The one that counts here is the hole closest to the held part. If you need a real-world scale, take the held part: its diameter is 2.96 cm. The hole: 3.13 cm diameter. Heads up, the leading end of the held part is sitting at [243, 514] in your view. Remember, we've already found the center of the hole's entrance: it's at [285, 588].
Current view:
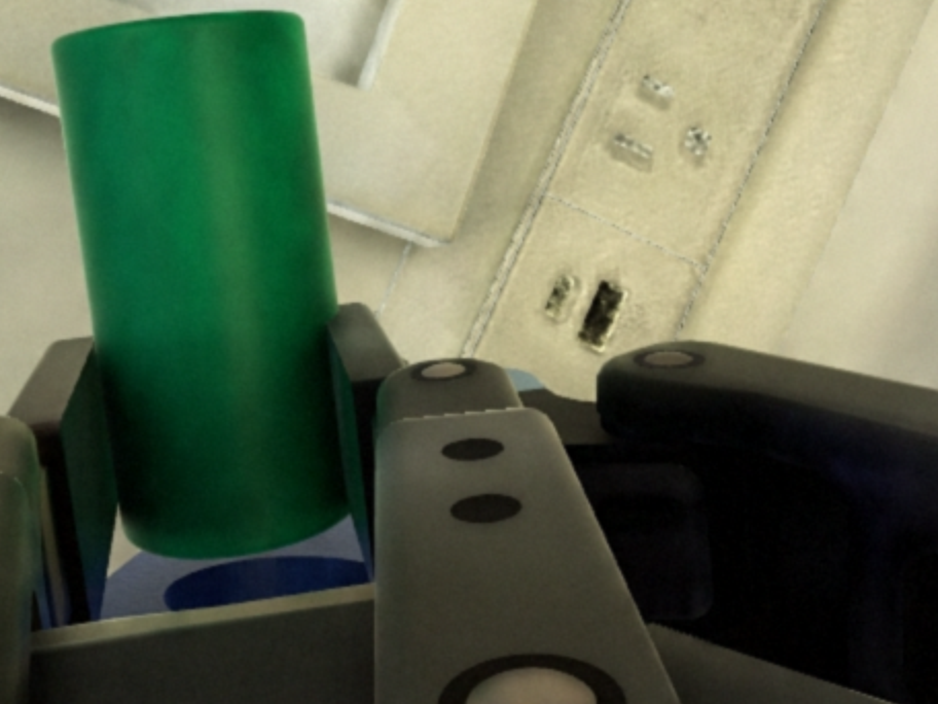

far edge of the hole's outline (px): [283, 556]
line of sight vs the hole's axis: 73°
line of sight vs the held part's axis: 71°
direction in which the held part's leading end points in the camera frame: [0.12, 0.98, 0.14]
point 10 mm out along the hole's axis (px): [284, 512]
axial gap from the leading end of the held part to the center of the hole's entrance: 11.2 mm
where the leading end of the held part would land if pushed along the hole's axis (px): [245, 603]
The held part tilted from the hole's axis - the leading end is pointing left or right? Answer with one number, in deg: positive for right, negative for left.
6
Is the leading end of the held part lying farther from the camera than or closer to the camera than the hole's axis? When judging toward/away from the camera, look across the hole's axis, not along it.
closer
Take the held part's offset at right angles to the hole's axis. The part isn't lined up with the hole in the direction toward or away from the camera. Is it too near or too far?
Too near
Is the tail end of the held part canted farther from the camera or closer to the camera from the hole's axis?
closer
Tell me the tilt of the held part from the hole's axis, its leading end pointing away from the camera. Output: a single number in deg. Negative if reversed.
6
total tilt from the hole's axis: 9°
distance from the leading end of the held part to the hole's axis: 7.5 mm
